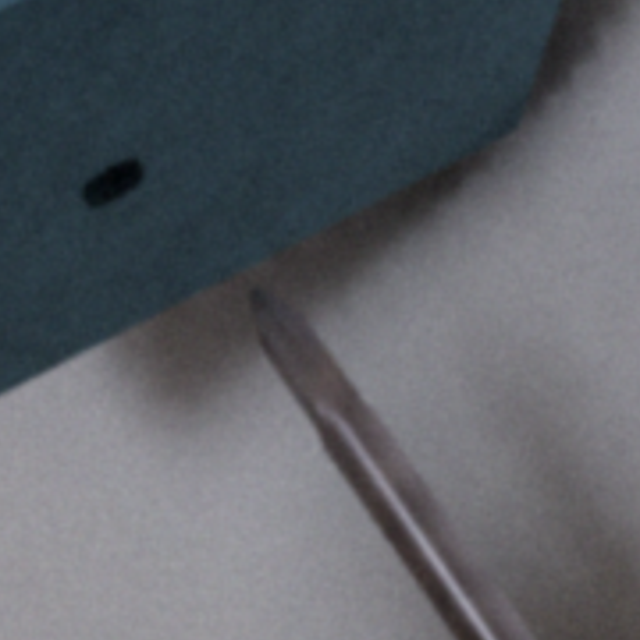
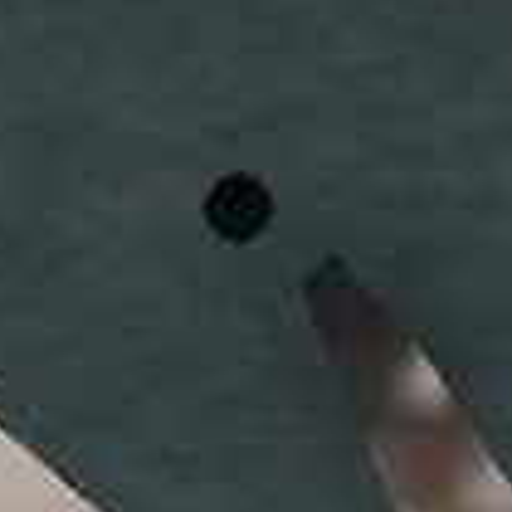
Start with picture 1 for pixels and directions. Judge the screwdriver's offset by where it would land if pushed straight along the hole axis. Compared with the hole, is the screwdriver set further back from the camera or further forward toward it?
Further forward

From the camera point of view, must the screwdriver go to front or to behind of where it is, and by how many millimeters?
To behind, 3 mm

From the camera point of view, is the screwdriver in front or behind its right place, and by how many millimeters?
In front, 3 mm

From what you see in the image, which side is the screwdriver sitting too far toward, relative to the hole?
The right

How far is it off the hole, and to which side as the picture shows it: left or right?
4 mm to the right
